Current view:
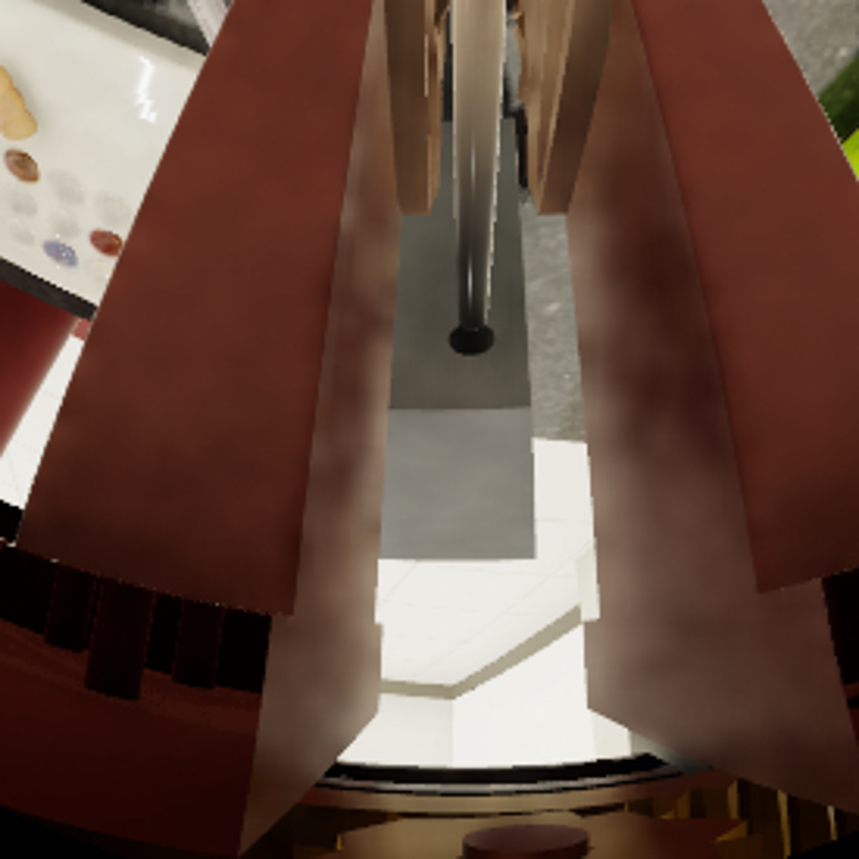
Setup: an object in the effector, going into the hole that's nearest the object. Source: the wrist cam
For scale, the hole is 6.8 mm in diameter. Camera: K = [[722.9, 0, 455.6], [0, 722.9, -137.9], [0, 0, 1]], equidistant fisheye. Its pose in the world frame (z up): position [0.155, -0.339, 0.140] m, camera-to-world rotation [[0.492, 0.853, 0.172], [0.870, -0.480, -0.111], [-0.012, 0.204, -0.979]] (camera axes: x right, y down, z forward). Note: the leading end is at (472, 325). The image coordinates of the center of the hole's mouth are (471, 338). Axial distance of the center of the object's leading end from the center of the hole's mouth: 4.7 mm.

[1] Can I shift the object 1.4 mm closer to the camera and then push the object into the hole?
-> No. That move goes the wrong way. Tilt the object's tail end 5 degrees left and 3 degrees farther from the camera, pivoting on its leading end. Shift the object 1.4 mm farther from the camera. Then slide it straight in.
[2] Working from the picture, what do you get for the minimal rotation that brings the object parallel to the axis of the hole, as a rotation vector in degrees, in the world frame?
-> [-1, -2, 5]
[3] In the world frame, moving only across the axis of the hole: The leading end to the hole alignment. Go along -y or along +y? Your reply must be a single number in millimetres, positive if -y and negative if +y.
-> 0.4
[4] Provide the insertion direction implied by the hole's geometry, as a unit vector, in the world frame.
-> [0.91, -0.42, 0.00]
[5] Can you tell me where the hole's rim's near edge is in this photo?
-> (473, 355)
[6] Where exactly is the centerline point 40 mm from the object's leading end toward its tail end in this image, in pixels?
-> (477, 102)
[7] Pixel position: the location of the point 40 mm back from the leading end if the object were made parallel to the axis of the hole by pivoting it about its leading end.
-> (447, 95)
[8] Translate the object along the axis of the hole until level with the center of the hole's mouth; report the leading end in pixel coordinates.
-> (474, 345)
